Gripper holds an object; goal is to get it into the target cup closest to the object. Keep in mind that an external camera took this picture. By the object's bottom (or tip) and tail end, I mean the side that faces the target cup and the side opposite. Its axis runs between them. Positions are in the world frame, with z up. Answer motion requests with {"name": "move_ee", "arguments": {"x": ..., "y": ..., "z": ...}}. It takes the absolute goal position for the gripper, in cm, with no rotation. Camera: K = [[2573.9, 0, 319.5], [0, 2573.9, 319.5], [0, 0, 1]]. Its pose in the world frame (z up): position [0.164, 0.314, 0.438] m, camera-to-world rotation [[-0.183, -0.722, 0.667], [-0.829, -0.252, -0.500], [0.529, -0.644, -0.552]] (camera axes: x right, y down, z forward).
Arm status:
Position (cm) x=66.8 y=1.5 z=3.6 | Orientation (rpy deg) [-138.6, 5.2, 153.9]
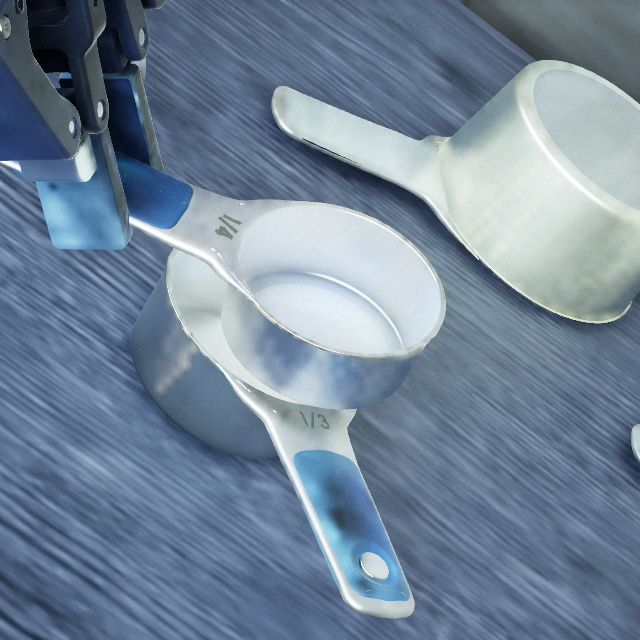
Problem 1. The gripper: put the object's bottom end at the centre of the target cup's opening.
{"name": "move_ee", "arguments": {"x": 68.2, "y": 2.2, "z": 2.8}}
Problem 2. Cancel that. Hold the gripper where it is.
{"name": "move_ee", "arguments": {"x": 66.8, "y": 1.5, "z": 3.6}}
